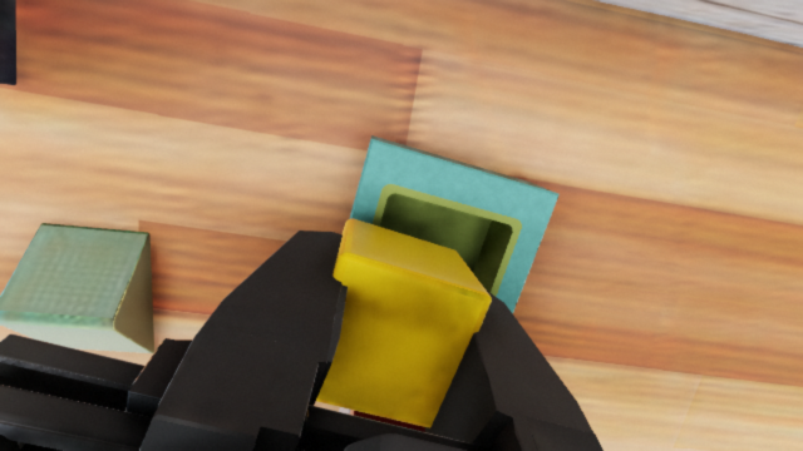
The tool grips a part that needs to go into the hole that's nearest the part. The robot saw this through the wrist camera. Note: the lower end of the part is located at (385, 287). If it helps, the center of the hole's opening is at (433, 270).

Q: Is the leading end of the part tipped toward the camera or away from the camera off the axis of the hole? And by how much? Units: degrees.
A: away, 1°

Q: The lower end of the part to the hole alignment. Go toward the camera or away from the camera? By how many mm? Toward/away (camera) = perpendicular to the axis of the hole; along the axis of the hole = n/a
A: 0 mm

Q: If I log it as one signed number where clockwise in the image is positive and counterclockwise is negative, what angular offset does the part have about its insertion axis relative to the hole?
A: 3°

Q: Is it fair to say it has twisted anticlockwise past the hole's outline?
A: No
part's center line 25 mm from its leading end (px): (392, 337)
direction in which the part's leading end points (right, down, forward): [-0.09, -0.23, 0.97]
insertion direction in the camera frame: [-0.07, -0.26, 0.96]
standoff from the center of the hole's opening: 3 mm
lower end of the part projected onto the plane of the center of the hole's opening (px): (385, 282)
